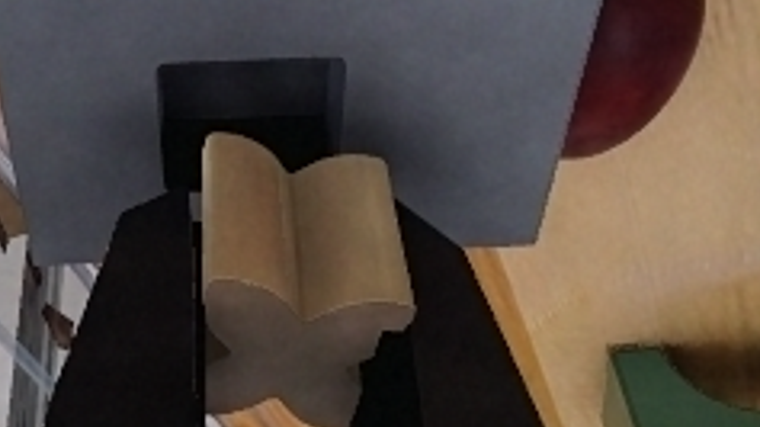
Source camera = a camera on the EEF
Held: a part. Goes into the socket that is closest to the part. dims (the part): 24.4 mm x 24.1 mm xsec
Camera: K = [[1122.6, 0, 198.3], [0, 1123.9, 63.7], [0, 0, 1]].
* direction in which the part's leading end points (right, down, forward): [0.00, -0.59, 0.81]

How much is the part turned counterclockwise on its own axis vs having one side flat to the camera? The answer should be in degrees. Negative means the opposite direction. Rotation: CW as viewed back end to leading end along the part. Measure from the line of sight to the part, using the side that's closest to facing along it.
-17
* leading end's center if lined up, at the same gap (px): (257,200)

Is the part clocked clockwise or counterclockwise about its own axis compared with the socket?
clockwise

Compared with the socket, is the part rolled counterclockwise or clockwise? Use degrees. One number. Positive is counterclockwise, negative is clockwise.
-13
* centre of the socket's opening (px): (251,128)
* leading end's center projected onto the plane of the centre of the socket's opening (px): (269,138)
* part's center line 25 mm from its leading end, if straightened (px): (293,372)
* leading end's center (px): (276,210)
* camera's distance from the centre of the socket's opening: 16.1 cm

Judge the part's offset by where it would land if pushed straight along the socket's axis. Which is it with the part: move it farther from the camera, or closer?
Move it closer to the camera, 2.4 mm.

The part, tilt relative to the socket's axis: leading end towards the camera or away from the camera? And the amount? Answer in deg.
away, 6 degrees

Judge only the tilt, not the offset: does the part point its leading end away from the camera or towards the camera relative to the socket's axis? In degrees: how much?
away, 6 degrees

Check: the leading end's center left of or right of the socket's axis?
right
